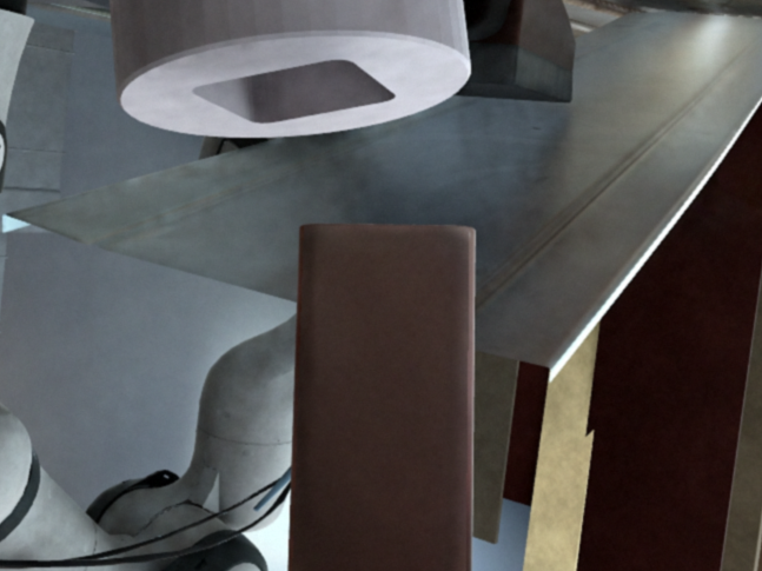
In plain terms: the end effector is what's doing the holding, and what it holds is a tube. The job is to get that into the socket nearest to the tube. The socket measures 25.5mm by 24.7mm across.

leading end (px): (390, 237)
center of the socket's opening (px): (298, 94)
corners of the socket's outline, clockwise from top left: (183, 89), (346, 56), (400, 98), (258, 125)
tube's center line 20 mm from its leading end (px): (387, 376)
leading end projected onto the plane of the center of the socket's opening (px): (373, 79)
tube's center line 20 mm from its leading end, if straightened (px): (405, 375)

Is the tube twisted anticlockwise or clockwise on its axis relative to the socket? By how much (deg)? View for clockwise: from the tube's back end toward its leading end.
15° clockwise

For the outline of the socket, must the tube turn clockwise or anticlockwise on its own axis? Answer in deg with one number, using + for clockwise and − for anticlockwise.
-15

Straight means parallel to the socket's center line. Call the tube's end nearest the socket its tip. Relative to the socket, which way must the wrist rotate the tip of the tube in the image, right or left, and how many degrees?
Left, 7 degrees

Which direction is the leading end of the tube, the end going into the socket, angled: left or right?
right

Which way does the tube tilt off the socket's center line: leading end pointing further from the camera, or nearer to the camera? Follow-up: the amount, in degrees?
0°

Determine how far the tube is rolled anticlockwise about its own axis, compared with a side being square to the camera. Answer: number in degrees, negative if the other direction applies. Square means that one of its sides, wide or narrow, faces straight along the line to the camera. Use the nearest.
3

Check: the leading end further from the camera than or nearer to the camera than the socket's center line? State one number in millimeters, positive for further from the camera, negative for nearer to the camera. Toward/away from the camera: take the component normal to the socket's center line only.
-4
